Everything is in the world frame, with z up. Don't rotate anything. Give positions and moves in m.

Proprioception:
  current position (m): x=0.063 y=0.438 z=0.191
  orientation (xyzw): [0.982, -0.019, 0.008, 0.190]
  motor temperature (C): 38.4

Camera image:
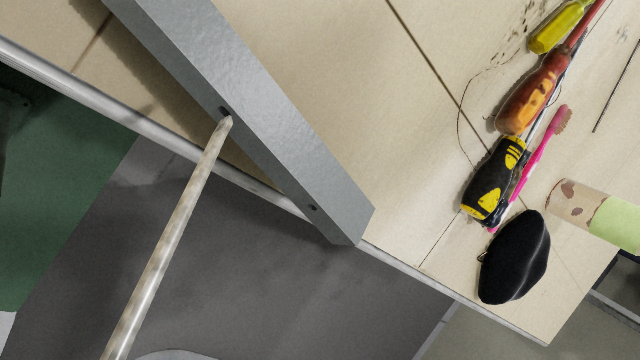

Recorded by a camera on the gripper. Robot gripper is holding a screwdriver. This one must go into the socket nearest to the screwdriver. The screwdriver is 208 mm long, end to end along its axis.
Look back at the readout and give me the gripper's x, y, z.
x=0.063 y=0.438 z=0.191
